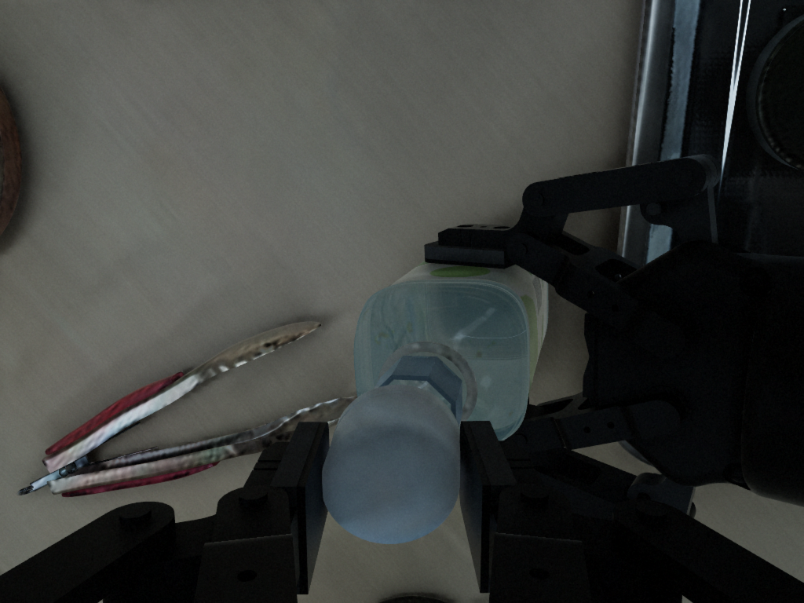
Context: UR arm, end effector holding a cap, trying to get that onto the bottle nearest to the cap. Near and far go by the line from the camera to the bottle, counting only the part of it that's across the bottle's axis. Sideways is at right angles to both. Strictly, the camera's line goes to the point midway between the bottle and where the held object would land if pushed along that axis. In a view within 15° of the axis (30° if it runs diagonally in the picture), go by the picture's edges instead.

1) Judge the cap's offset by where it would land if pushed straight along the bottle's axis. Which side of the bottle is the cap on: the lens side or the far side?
the lens side
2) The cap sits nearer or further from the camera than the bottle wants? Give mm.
Nearer, 3 mm.
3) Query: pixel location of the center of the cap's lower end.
(397,441)
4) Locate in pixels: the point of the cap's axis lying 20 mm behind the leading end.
(397,487)
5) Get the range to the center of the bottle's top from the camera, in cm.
18.6 cm
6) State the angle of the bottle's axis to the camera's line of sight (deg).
26.9°
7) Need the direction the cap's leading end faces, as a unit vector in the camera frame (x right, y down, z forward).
[-0.01, -0.30, 0.96]
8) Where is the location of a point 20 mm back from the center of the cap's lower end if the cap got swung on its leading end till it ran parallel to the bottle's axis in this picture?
(379,483)
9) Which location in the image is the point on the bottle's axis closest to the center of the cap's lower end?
(396,453)
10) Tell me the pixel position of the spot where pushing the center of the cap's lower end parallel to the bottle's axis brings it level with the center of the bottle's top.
(412,407)
